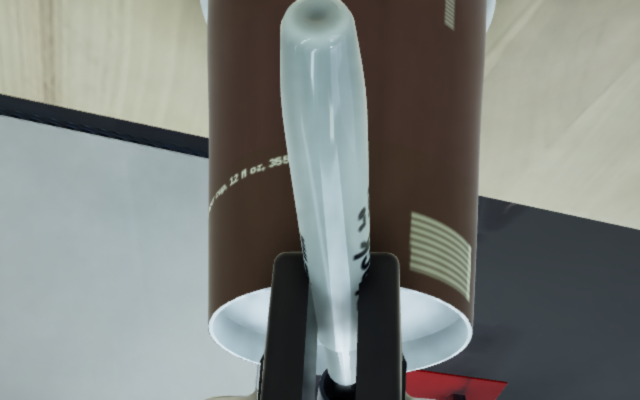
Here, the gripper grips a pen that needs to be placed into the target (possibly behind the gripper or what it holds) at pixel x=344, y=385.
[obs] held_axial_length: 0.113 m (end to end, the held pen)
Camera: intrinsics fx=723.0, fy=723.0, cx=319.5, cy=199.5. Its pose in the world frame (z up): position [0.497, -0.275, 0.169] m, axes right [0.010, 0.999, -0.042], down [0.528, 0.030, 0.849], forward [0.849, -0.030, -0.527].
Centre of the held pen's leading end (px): (346, 367)
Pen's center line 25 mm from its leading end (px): (342, 327)
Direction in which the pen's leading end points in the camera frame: [0.06, 0.52, 0.85]
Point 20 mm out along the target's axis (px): (350, 358)
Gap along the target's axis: 8.9 mm
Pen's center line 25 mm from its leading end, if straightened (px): (354, 328)
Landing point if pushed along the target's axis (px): (343, 378)

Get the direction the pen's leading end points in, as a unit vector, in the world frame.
[1.00, 0.05, -0.01]

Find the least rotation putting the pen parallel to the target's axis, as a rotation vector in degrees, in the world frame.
[0, 0, -6]

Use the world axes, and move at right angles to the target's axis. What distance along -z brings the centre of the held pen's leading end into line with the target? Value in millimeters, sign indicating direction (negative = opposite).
-1.6

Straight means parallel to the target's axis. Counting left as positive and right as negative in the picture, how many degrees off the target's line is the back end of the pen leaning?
5°

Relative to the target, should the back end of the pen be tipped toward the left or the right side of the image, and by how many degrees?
Toward the right side, 5 degrees

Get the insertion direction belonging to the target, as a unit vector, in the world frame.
[1.00, -0.05, 0.00]

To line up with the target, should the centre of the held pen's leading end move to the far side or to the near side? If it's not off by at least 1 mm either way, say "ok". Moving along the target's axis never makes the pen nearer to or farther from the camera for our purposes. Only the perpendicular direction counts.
Near side

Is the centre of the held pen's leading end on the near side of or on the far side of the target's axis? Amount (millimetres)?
1.6 mm to the far side
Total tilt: 6°
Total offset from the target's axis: 1.7 mm
